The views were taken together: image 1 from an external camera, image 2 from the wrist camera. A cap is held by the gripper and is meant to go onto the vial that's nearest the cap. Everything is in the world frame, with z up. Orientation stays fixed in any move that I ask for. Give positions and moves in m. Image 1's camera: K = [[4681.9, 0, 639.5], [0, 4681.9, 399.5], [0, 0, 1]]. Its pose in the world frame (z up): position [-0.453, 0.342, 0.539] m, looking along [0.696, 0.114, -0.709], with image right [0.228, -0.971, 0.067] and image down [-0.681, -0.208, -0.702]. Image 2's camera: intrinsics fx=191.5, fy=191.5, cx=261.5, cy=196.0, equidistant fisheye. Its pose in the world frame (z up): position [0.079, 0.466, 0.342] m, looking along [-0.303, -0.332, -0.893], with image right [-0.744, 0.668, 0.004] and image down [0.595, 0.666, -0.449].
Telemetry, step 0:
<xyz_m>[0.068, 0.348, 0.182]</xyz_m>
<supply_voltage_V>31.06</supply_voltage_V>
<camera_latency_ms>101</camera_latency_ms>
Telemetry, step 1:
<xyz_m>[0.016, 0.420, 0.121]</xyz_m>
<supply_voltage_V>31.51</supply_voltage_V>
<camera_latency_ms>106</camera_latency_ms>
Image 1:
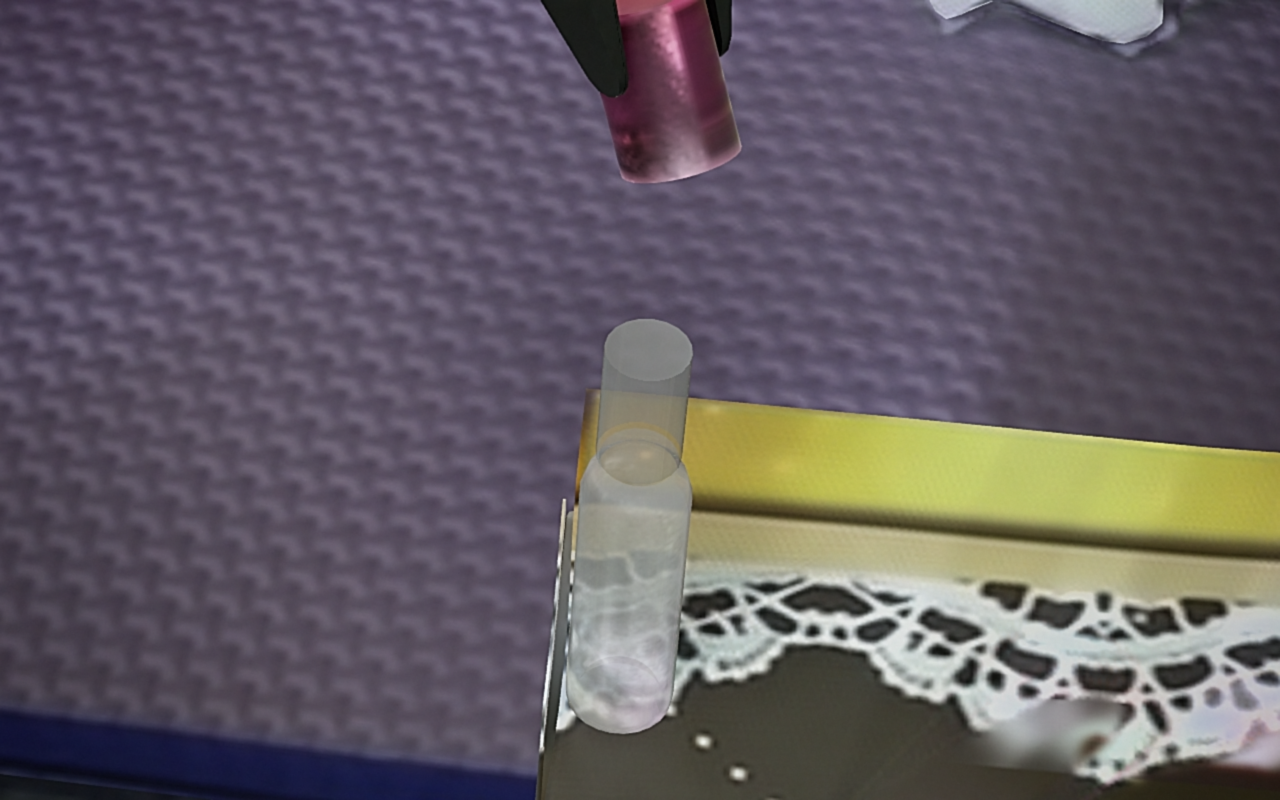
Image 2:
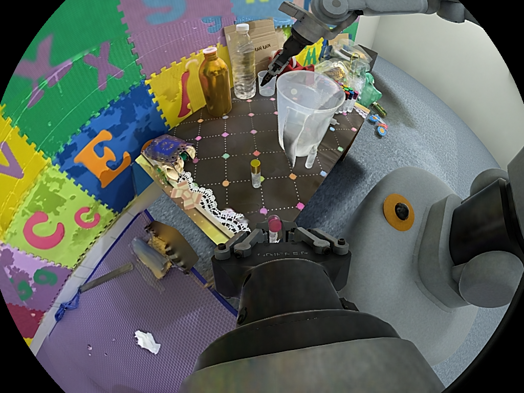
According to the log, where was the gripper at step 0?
[0.068, 0.348, 0.182]
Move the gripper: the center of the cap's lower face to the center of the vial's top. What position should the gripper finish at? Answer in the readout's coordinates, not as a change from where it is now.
[0.015, 0.422, 0.085]
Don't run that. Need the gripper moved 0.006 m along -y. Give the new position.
[0.016, 0.414, 0.121]
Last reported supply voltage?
31.51 V
